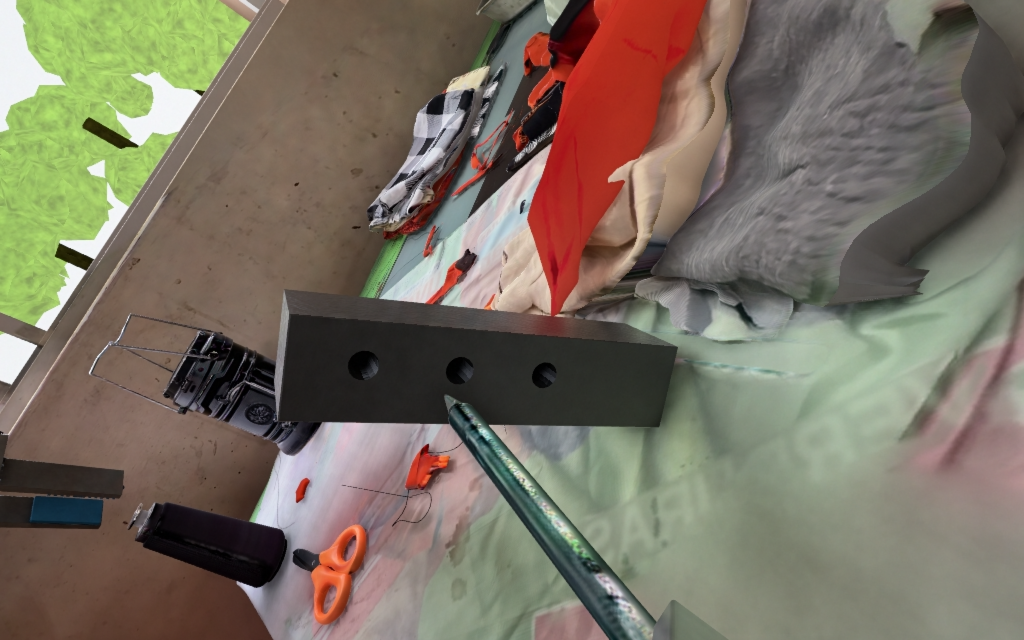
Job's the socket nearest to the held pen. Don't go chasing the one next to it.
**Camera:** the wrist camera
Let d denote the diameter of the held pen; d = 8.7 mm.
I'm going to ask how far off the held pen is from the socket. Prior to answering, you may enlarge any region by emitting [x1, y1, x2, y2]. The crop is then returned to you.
[350, 330, 490, 470]
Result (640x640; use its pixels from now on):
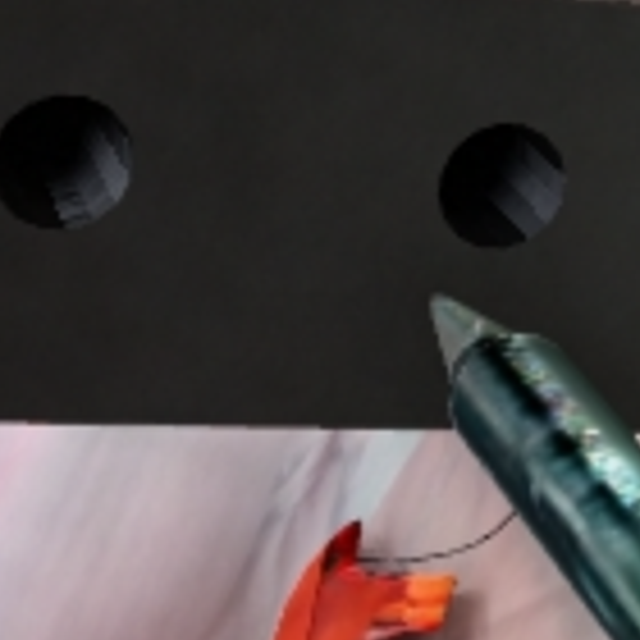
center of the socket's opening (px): (502, 186)
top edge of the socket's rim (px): (500, 123)
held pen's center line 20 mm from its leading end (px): (540, 430)
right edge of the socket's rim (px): (565, 177)
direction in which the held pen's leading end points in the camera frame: [-0.44, -0.33, 0.84]
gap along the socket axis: 14 mm
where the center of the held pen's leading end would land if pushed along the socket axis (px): (382, 231)
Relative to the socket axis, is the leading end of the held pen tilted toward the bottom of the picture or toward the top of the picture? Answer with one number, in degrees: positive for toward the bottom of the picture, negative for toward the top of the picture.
-6
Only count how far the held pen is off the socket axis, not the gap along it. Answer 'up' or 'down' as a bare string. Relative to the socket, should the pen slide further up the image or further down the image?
up
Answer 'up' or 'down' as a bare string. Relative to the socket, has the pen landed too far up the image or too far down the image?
down
